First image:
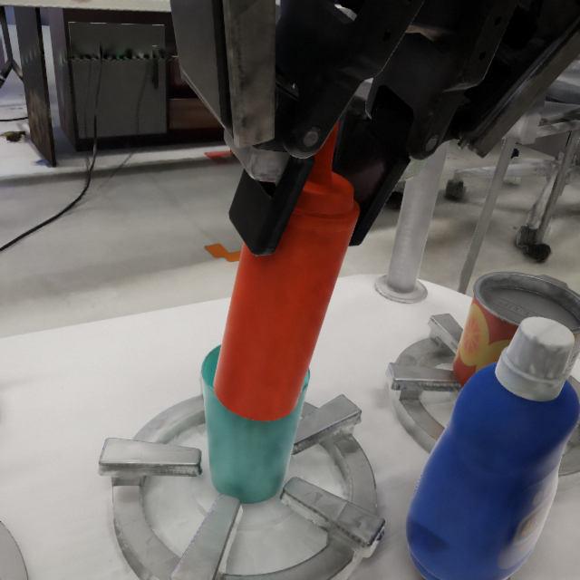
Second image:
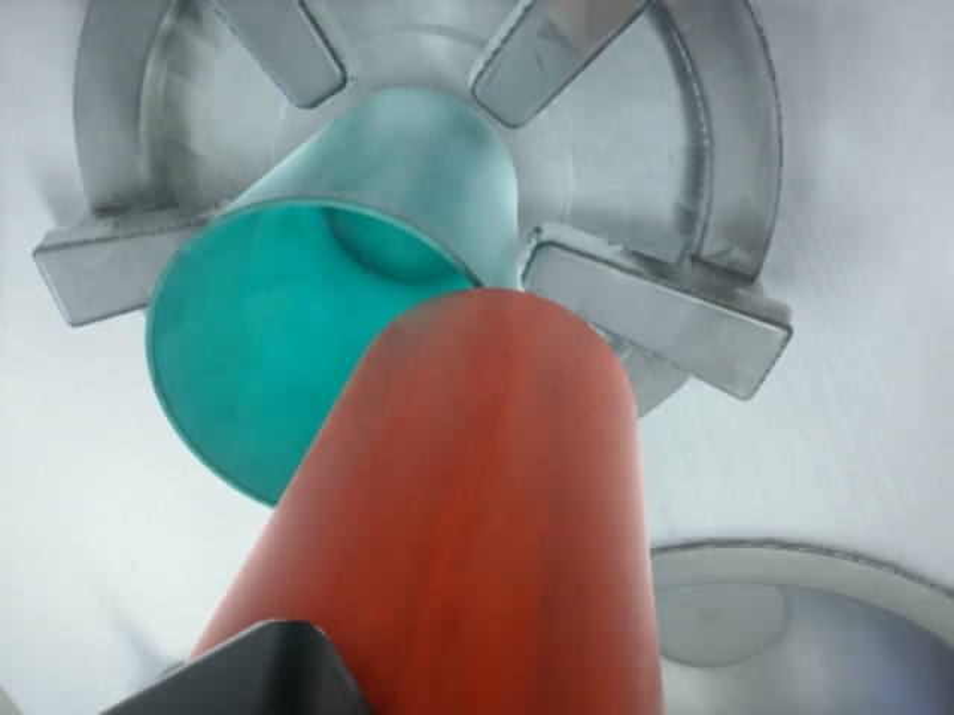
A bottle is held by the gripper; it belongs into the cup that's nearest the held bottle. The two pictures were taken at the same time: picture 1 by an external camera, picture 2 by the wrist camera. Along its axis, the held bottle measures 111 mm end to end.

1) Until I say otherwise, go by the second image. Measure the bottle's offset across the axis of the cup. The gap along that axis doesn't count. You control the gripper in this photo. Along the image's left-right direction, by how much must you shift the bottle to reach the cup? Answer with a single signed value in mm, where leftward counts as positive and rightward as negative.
+20.7 mm

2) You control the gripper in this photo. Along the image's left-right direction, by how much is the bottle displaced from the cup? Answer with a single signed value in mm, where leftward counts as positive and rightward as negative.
-20.7 mm

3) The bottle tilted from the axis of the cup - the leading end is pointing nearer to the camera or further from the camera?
further

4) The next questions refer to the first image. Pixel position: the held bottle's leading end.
(256, 390)

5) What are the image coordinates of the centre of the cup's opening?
(256, 369)

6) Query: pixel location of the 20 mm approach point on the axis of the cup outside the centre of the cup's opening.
(259, 331)

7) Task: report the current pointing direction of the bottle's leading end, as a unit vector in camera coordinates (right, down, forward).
[-0.23, 0.83, 0.50]

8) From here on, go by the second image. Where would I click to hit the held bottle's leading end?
(490, 425)

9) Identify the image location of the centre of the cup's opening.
(328, 377)

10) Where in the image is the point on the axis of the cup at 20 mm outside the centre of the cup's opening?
(284, 471)

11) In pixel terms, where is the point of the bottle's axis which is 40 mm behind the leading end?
(448, 636)

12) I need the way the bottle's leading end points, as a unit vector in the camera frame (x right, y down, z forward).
[0.10, -0.37, 0.92]

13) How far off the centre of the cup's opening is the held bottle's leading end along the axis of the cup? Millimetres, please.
6.5 mm

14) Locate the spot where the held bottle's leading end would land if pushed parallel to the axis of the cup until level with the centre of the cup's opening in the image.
(495, 396)

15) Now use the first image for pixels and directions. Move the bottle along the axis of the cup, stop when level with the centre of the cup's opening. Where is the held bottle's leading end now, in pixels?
(255, 402)

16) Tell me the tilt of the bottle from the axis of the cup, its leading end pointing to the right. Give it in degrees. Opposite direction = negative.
-8

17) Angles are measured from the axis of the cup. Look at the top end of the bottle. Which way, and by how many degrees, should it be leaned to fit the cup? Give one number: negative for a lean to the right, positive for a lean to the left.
+8°
